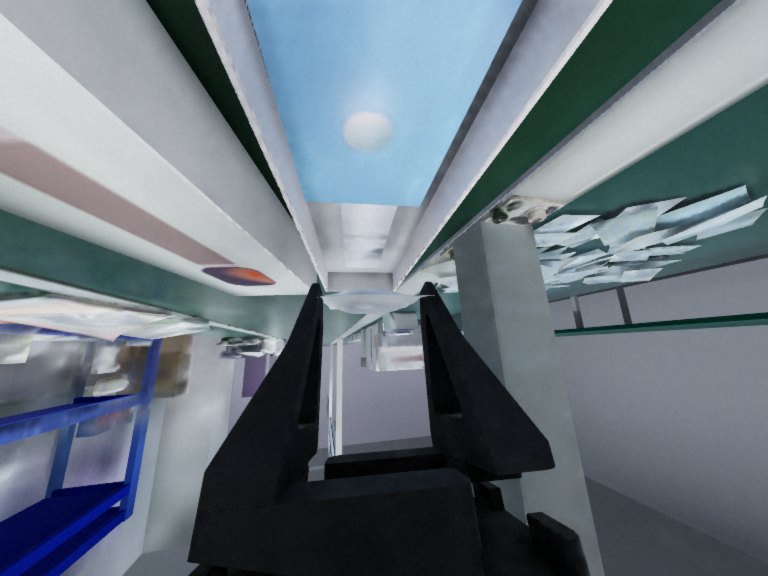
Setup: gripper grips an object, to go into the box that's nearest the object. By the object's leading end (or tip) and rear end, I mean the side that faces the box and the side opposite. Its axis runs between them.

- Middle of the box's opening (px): [368, 245]
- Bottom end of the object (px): [369, 294]
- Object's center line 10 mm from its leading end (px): [369, 310]
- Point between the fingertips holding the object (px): [372, 287]
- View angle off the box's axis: 67 degrees
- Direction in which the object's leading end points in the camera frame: [-0.01, -0.99, 0.16]
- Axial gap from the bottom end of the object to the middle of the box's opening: 22.9 mm
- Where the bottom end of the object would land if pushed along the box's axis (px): [368, 258]
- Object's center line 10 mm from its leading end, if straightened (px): [369, 310]

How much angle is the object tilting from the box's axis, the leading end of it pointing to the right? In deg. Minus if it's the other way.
+1

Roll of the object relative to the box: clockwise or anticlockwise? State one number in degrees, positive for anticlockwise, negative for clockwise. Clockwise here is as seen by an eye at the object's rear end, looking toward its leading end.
+2

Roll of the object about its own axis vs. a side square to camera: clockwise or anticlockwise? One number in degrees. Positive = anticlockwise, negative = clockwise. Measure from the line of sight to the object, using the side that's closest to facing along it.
-2

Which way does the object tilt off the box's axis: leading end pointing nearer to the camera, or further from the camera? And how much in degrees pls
4 degrees nearer

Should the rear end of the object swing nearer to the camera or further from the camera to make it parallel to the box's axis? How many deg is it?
4 degrees nearer

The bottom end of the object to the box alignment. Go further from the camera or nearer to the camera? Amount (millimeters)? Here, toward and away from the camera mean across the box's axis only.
21.1 mm nearer

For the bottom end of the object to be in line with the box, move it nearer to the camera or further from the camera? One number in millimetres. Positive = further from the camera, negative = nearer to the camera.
-21.1
